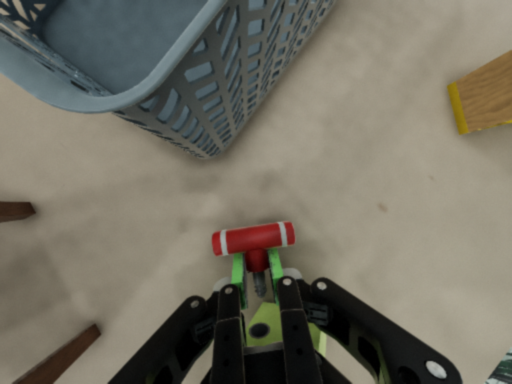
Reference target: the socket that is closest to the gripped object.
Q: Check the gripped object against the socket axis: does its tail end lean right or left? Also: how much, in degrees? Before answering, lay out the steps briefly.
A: Leading end at [261, 296]
50 mm back along its center line: [253, 234]
If it were straight, that would be at [254, 234]
The difference has a component of 1.1 px left
At about 1.24 px/mm, that's 1.1 / 1.24 = 0.9 mm
Its tail end leans asin(0.9 / 50) = 1° that way, so its leading end points right
=> 1° left
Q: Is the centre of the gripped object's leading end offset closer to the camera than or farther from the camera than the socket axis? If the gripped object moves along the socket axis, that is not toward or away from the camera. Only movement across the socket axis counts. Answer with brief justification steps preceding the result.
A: Leading end at [261, 296], socket at [259, 330]
Gap along the axis ≈ 21.7 mm
Pushed straight in, it lands at [264, 323]
Its miss has a component of 5.6 px farther from the camera
Scale that way ≈ 0.92 px/mm
Offset = 5.6 / 0.92 = 6.1 mm
=> farther
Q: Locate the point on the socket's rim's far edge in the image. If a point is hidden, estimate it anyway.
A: [258, 323]
